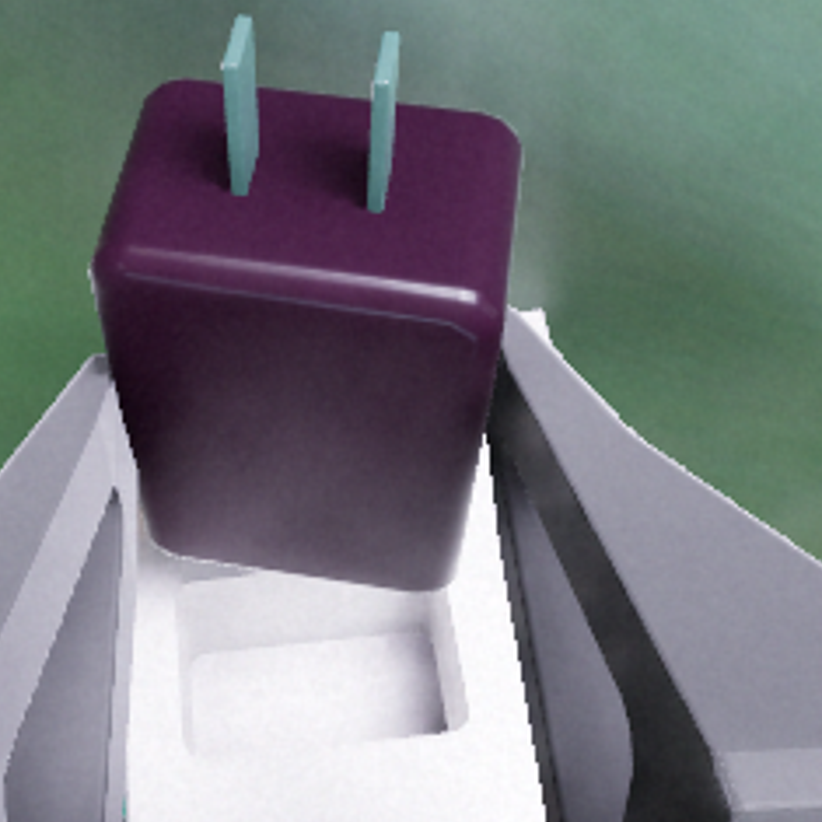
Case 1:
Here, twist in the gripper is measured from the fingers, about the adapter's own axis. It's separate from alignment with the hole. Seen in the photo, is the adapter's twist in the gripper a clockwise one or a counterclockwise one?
It's a clockwise twist.
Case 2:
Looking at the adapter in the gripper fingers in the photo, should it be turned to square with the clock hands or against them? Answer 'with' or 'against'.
against
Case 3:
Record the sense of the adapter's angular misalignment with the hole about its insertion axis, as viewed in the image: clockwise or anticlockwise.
clockwise
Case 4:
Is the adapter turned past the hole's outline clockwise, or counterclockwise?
clockwise
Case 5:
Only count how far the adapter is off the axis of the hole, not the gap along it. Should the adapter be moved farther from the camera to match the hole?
No
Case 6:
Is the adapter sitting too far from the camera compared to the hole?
Yes
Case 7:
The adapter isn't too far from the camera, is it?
Yes, it is.
